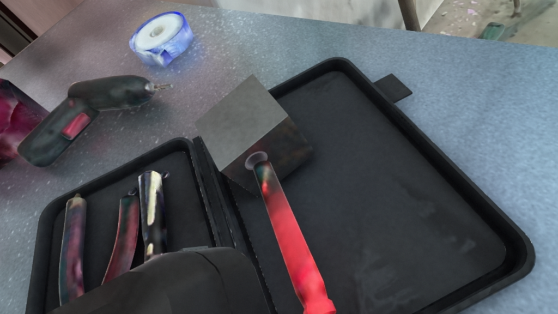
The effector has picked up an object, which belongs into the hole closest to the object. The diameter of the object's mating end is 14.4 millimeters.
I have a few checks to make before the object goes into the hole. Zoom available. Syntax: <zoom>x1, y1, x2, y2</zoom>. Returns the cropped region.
<zoom>210, 120, 330, 240</zoom>
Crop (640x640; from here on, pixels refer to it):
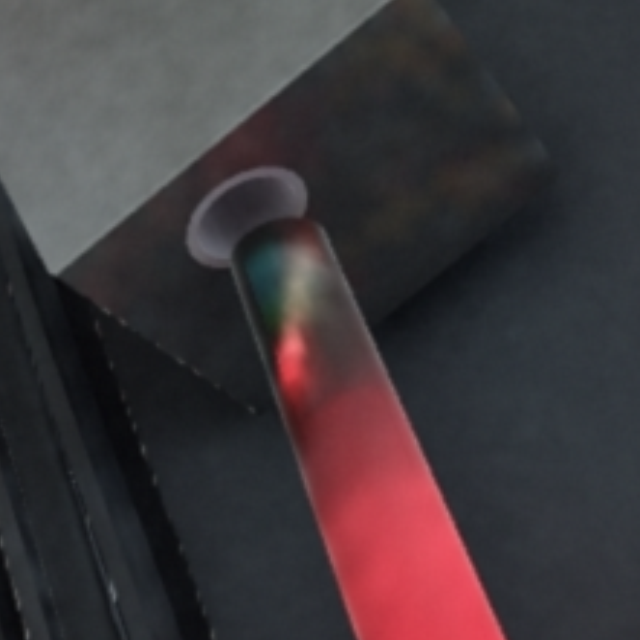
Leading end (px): (277, 250)
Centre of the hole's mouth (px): (247, 218)
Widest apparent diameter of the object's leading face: 100 px
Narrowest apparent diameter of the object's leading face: 61 px
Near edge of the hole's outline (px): (228, 188)
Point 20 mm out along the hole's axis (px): (312, 319)
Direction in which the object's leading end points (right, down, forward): [-0.33, -0.73, 0.60]
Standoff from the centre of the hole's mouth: 13 mm
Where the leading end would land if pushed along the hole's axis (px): (234, 183)
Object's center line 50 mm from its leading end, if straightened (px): (474, 552)

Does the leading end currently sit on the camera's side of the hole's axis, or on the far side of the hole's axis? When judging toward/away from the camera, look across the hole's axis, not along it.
Camera's side

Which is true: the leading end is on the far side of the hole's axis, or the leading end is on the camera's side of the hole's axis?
Camera's side

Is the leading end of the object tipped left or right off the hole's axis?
Right

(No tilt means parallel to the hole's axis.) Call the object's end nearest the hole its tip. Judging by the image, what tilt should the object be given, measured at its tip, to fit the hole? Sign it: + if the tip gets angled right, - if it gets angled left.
-9°
